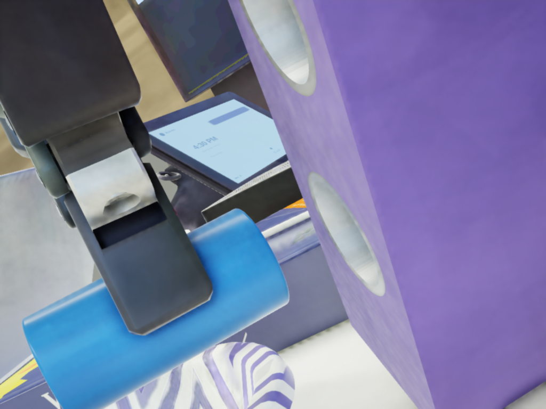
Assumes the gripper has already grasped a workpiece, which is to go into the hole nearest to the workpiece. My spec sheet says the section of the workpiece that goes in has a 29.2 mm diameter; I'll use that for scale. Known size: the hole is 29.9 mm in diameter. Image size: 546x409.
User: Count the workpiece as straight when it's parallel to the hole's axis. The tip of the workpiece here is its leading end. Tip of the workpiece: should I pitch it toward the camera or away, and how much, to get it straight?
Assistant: Toward, 7°
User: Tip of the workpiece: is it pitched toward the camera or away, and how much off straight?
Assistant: Away, 7°
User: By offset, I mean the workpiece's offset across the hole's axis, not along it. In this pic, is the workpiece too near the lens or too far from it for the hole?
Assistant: Too far
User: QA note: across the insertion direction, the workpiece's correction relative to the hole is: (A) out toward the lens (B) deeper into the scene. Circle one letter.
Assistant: A
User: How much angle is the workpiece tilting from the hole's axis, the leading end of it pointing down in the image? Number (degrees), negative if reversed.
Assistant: 1
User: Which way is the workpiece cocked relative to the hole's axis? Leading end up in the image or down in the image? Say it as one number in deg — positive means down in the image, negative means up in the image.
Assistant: 1
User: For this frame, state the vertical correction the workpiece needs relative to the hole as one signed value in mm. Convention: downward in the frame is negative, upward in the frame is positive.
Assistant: -6 mm
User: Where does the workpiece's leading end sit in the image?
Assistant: (261, 255)
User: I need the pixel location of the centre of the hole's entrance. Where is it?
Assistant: (344, 234)
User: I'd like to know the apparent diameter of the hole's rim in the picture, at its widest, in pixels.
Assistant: 121 px
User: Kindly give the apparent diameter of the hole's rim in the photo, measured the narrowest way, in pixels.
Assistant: 27 px
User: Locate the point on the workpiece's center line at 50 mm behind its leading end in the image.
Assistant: (89, 350)
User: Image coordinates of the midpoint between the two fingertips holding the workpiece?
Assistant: (176, 322)
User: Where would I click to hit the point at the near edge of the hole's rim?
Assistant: (357, 227)
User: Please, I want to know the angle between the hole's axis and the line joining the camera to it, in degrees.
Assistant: 77°
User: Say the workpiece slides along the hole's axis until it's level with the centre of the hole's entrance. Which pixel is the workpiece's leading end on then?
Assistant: (322, 221)
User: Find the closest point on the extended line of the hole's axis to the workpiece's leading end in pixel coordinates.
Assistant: (278, 271)
